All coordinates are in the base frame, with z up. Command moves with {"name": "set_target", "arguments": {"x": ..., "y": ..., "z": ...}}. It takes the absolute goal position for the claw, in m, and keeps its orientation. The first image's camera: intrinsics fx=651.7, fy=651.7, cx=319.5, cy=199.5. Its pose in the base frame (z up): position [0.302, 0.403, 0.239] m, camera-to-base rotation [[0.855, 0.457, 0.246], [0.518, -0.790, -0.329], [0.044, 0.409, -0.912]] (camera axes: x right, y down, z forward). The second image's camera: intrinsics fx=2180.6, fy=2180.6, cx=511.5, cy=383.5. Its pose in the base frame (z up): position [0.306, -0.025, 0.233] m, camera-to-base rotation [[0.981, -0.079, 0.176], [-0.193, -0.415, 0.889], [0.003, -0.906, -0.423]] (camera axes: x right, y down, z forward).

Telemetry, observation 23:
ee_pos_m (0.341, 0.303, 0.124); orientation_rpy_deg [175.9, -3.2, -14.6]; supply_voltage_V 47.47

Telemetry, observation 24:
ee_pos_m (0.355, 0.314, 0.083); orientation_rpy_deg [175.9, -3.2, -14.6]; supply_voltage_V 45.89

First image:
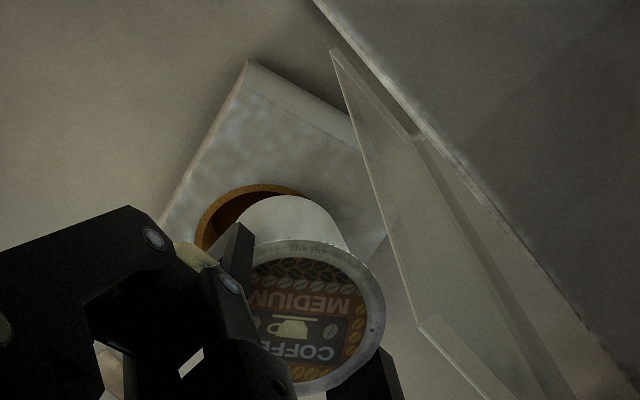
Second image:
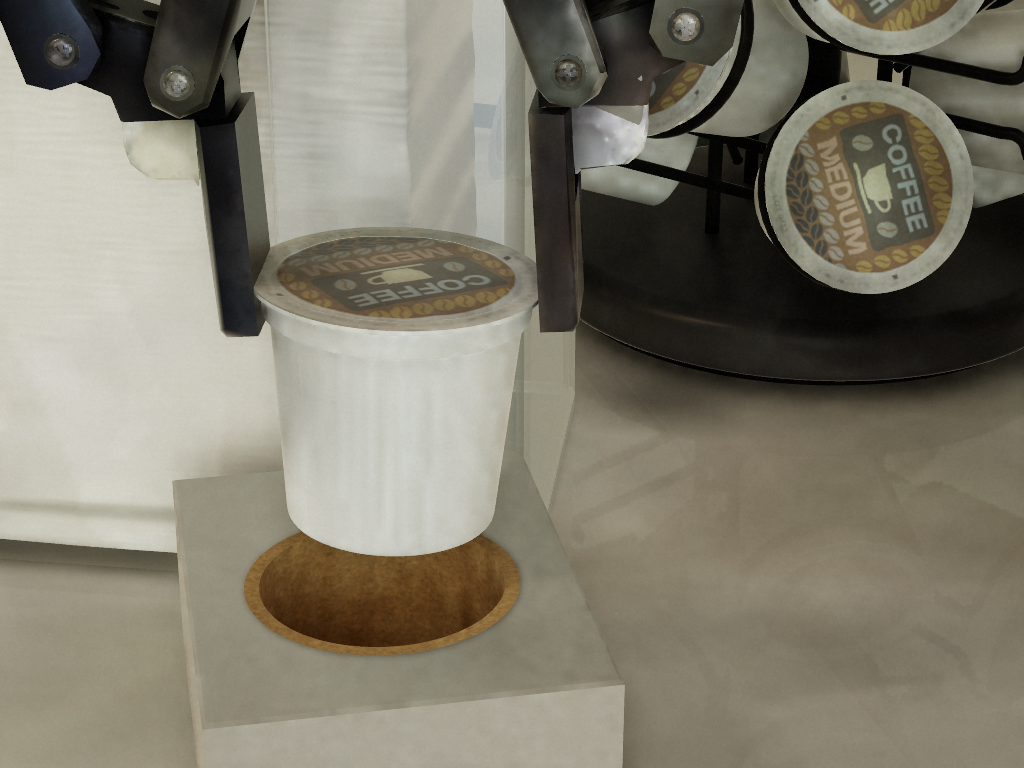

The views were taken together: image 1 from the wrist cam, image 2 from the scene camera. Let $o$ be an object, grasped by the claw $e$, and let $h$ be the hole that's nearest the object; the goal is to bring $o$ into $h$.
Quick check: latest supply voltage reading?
45.89 V

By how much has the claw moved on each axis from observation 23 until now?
(0.014, 0.011, -0.041)
